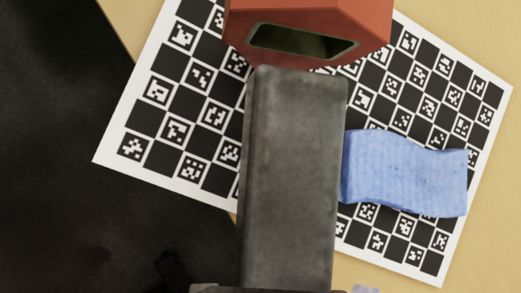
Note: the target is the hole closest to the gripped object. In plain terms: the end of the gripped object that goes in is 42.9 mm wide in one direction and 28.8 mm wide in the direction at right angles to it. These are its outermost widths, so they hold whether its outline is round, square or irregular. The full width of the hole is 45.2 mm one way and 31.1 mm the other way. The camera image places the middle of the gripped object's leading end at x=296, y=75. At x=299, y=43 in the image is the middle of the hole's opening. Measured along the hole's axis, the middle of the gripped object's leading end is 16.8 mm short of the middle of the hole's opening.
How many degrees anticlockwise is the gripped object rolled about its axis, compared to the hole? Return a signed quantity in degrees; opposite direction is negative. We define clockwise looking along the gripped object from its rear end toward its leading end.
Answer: 2
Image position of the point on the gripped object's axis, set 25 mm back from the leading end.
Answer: x=291, y=128
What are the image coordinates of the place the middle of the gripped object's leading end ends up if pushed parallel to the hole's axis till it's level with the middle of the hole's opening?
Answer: x=299, y=39
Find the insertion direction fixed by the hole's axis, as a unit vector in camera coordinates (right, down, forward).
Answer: [0.10, -1.00, -0.01]
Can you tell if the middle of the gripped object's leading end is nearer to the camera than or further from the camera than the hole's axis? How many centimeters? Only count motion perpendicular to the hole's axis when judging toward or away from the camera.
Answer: nearer, 0.5 cm
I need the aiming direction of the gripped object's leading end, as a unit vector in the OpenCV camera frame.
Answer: [0.09, -1.00, -0.01]
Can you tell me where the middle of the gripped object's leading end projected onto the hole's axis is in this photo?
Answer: x=296, y=78
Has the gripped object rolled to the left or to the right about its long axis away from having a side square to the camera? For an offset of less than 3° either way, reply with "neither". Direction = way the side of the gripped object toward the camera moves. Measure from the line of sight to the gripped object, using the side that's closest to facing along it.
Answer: right
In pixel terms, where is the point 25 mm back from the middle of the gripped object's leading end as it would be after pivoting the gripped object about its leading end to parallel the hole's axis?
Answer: x=290, y=128
